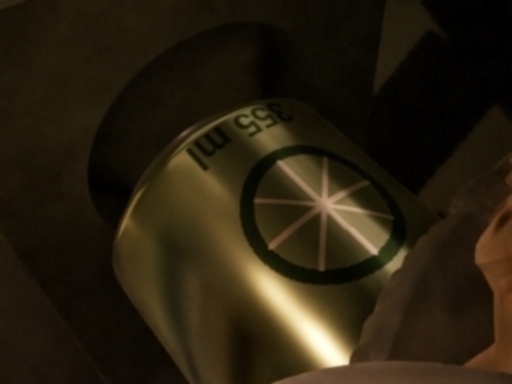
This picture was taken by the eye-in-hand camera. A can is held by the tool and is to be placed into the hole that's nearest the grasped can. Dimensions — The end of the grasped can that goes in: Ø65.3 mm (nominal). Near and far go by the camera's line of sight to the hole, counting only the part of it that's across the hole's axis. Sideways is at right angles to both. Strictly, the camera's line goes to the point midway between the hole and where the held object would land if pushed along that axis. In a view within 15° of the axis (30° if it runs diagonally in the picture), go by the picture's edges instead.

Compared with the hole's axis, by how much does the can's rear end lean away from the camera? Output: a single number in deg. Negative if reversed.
7
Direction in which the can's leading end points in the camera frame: [-0.62, -0.64, 0.45]
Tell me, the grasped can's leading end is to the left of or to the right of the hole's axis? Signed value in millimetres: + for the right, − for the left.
-8
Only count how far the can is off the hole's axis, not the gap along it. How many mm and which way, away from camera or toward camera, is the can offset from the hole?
4 mm away from the camera.
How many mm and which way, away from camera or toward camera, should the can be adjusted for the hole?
4 mm toward the camera.
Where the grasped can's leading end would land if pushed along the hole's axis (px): x=197, y=172
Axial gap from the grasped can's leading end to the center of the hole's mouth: 5 mm
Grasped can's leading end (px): x=206, y=183
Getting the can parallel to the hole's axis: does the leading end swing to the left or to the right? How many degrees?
3° right
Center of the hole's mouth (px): x=215, y=145
